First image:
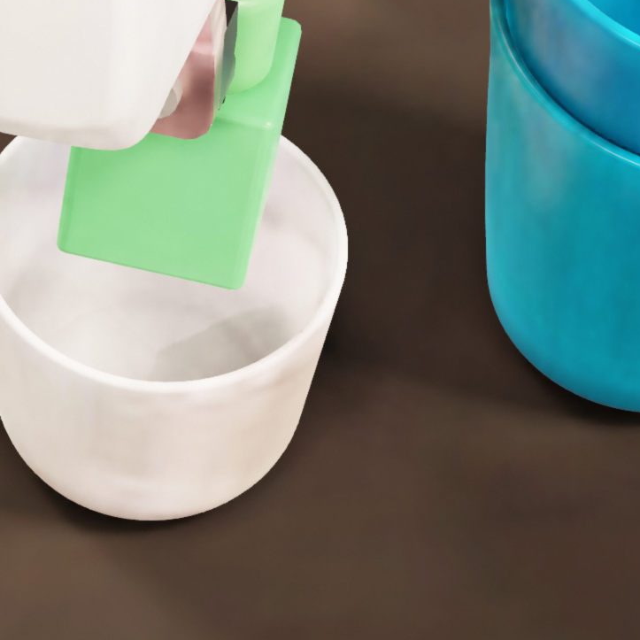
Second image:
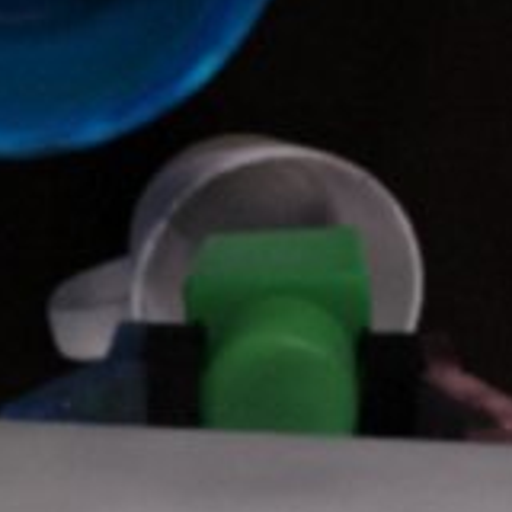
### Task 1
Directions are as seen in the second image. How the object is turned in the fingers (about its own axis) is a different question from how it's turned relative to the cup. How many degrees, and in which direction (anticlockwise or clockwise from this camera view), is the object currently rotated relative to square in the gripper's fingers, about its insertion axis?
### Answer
6°, anticlockwise
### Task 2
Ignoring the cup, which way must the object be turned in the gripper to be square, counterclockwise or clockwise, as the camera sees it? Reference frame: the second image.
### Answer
It must be turned clockwise in the gripper.
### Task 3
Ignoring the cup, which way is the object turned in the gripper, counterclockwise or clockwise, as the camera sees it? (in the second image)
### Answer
It's turned counterclockwise in the gripper.
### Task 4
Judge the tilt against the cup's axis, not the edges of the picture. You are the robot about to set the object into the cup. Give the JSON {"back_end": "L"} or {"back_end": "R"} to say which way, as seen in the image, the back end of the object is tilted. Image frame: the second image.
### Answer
{"back_end": "L"}
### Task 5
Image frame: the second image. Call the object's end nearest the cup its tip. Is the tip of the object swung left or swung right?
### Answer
It's swung right.
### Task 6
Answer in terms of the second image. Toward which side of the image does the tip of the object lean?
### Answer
Right
